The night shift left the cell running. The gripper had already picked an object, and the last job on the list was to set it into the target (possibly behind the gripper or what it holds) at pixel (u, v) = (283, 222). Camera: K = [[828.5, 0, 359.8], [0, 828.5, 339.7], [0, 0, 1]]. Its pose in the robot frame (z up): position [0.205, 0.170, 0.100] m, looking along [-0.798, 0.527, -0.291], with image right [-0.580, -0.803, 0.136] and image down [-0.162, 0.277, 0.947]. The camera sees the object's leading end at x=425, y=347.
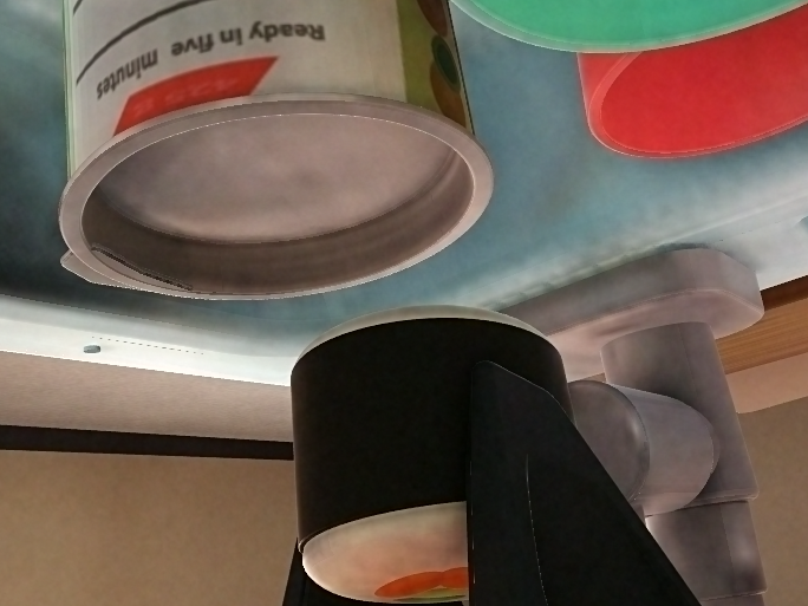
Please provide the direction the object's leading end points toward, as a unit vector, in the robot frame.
[-0.18, 0.07, -0.98]
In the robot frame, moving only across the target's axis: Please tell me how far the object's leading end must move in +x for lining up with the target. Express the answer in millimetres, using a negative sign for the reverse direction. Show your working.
Move right ≈ -18.2 mm, along [-0.55, -0.83, 0.00]
Move away from the camera ≈ 7.9 mm, along [-0.83, 0.55, 0.00]
x: -18.2 × -0.55 + 7.9 × -0.83 = 3.5 mm
Answer: 3.5
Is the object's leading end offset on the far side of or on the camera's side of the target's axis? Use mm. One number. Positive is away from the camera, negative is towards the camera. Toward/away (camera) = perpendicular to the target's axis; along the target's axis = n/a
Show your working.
Leading end at x=425, y=347, target at x=283, y=222
Gap along the axis ≈ 25.7 mm
Pushed straight in, it lands at x=397, y=182
Its miss has a component of 23.5 px towards the camera
Scale that way ≈ 2.96 px/mm
Offset = 23.5 / 2.96 = 7.9 mm
Answer: -7.9
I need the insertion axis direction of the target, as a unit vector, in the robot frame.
[0.00, 0.00, -1.00]
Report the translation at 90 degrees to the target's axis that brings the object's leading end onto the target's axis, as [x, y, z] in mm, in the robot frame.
[3.4, 19.5, 0.0]
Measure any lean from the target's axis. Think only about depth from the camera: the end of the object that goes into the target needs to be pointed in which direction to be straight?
Toward the camera
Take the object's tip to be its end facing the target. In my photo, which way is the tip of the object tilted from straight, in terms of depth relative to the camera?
Away from the camera
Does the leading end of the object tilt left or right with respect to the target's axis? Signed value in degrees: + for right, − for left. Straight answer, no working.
2
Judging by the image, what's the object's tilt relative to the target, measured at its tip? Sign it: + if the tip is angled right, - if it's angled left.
2°
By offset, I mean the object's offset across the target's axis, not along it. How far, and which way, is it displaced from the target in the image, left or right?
18.2 mm right
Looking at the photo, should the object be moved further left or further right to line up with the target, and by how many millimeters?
Further left, 18.2 mm
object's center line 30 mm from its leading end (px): x=455, y=564
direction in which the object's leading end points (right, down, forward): [-0.09, -0.88, 0.46]
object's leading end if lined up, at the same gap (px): x=302, y=379
